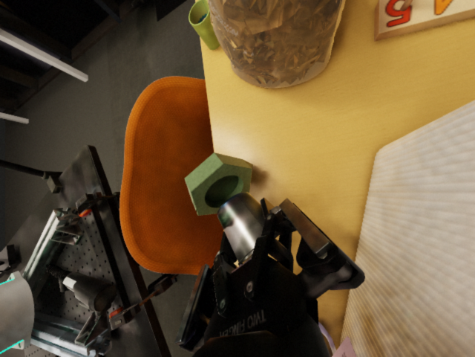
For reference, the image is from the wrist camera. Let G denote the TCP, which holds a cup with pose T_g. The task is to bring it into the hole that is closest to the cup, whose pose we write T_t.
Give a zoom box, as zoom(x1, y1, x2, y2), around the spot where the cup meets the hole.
zoom(170, 170, 270, 270)
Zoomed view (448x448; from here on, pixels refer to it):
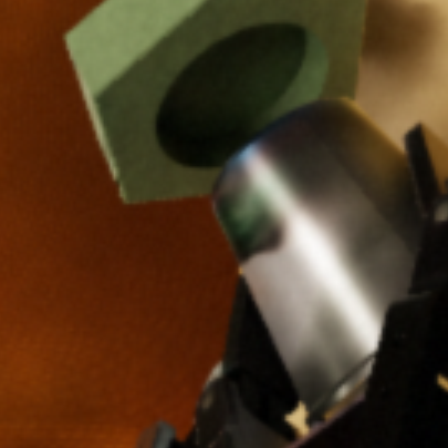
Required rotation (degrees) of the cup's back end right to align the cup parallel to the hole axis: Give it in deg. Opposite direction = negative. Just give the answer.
-1
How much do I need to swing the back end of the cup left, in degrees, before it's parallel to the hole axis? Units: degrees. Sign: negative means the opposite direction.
1
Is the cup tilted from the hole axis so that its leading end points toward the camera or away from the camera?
Toward
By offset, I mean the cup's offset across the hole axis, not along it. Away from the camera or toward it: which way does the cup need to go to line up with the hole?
toward
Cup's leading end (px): (284, 153)
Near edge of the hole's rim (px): (210, 46)
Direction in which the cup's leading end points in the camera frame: [-0.55, -0.68, 0.48]
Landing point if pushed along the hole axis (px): (268, 129)
